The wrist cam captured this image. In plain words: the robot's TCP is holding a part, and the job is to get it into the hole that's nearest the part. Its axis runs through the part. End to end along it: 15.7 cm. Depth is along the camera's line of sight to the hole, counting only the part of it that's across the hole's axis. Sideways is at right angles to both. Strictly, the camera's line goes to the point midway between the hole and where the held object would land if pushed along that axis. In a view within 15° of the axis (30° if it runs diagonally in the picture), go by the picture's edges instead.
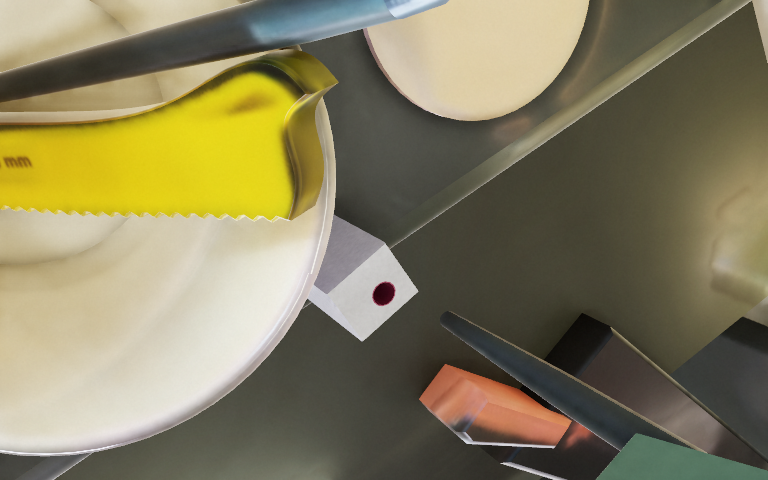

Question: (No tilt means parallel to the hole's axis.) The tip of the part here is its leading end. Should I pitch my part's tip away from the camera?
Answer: No.
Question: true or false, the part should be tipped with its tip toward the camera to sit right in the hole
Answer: true
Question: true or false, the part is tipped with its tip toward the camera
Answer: false
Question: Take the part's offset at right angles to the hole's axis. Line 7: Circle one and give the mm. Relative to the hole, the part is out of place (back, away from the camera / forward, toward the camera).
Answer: Back, away from the camera, 3.0 mm
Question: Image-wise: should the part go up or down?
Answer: Down
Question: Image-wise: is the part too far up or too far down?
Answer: Too far up
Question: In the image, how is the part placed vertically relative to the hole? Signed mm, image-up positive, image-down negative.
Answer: +3.1 mm
